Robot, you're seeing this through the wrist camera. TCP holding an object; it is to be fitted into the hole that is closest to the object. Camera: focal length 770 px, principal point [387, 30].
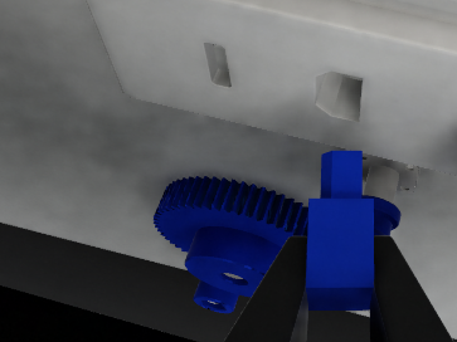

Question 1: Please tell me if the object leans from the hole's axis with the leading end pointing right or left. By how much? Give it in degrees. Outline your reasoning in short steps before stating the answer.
Leading end at [341, 165]
20 mm back along its center line: [339, 265]
If it were straight, that would be at [314, 259]
The difference has a component of 26.7 px right
At about 5.29 px/mm, that's 26.7 / 5.29 = 5.0 mm
Its rear end leans asin(5.0 / 20) = 14° that way, so its leading end points left
So: left, 14°
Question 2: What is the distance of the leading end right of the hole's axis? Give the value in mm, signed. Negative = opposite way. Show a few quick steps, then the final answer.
Leading end at [341, 165], hole at [337, 96]
Gap along the axis ≈ 15.9 mm
Pushed straight in, it lands at [360, 100]
Its miss has a component of 22.9 px right
Scale that way ≈ 4.63 px/mm
Offset = 22.9 / 4.63 = 4.9 mm
So: 4.9
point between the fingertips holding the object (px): [346, 245]
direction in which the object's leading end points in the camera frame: [-0.02, -0.86, 0.51]
